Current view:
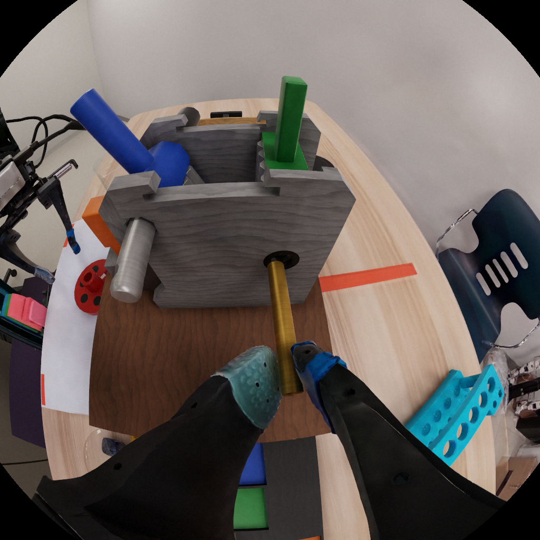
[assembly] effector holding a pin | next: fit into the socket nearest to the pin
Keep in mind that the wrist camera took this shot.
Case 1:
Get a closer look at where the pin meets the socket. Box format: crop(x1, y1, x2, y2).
crop(210, 250, 310, 350)
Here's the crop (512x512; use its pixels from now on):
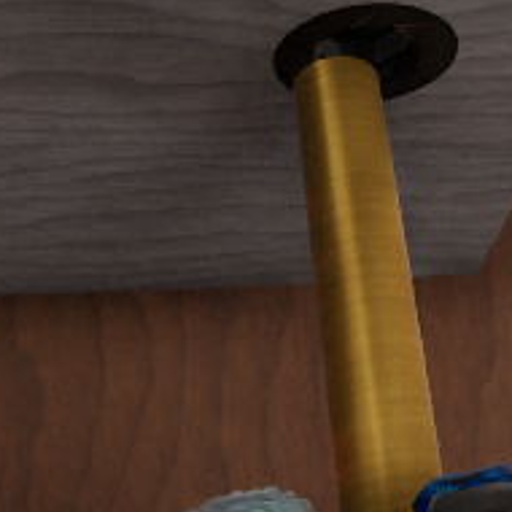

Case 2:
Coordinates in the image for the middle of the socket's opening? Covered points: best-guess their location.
[366, 55]

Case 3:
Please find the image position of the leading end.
[335, 79]

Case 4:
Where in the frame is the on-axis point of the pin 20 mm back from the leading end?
[360, 264]

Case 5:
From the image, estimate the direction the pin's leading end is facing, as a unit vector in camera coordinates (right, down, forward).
[-0.09, -0.79, 0.61]

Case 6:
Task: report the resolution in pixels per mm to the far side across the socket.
5.5

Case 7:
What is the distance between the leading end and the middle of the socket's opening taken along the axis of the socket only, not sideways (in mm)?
3.4 mm

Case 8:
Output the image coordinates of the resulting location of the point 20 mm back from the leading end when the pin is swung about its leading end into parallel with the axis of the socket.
[352, 279]

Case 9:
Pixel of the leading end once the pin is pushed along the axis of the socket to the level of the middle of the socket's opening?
[332, 48]

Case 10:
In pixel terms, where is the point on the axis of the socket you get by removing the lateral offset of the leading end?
[369, 86]

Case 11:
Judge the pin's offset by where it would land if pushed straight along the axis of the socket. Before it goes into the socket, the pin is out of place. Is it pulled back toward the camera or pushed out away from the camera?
Pulled back

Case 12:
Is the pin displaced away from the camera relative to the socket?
No

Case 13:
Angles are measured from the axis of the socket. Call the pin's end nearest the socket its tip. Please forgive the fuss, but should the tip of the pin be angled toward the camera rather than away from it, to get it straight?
Yes

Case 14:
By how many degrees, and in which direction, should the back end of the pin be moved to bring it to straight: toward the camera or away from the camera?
8°, away from the camera

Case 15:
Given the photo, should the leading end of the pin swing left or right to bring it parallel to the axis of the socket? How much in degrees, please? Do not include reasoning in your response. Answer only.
right, 2°

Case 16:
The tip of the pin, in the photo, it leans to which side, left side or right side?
left

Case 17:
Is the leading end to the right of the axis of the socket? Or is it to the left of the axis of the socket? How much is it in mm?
left, 3.2 mm

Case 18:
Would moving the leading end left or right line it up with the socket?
right

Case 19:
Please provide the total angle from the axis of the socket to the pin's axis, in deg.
8°
